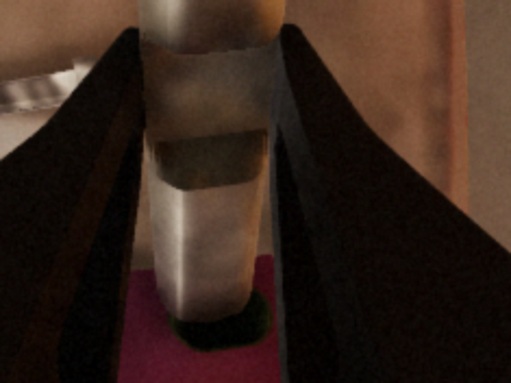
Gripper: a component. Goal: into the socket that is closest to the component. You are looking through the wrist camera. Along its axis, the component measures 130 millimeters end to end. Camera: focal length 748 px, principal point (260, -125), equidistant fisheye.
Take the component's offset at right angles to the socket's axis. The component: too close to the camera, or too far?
Too far

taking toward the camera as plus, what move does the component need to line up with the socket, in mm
+5 mm

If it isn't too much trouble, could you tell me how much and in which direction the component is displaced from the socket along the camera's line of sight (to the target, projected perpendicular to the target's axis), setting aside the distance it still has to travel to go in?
5 mm away from the camera

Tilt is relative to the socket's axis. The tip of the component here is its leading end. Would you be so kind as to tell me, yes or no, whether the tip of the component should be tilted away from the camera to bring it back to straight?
No

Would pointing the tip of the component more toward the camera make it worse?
No

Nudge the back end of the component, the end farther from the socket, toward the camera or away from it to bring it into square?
Away from it

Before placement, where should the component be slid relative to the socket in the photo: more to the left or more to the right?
It should be slid more to the right.
